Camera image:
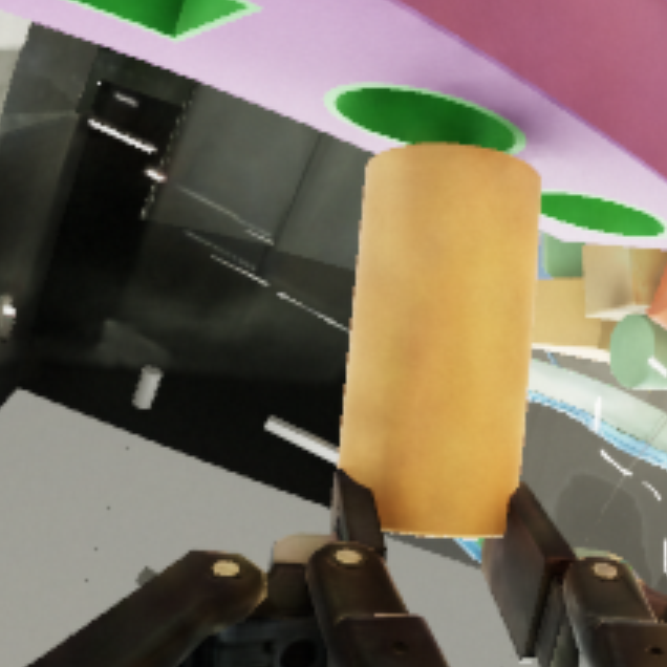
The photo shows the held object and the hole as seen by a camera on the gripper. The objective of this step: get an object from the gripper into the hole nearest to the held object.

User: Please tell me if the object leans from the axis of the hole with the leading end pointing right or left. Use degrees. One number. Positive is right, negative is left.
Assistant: -8
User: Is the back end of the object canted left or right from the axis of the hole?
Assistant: right
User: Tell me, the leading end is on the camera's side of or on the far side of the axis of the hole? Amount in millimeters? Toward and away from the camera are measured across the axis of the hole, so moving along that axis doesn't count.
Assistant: Can't tell exactly from this view: probably between 5.0 mm to the camera's side and 5.0 mm to the far side. A closer look or another angle would help.
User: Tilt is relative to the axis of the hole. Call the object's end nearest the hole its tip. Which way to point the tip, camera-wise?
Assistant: Toward the camera.
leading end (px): [454, 171]
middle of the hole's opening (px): [424, 123]
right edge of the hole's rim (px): [515, 144]
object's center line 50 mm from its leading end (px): [437, 402]
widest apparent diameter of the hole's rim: 184 px
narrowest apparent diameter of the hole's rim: 53 px
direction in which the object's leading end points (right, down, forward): [0.09, -1.00, 0.03]
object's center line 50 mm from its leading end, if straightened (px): [403, 397]
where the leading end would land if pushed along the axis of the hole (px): [462, 129]
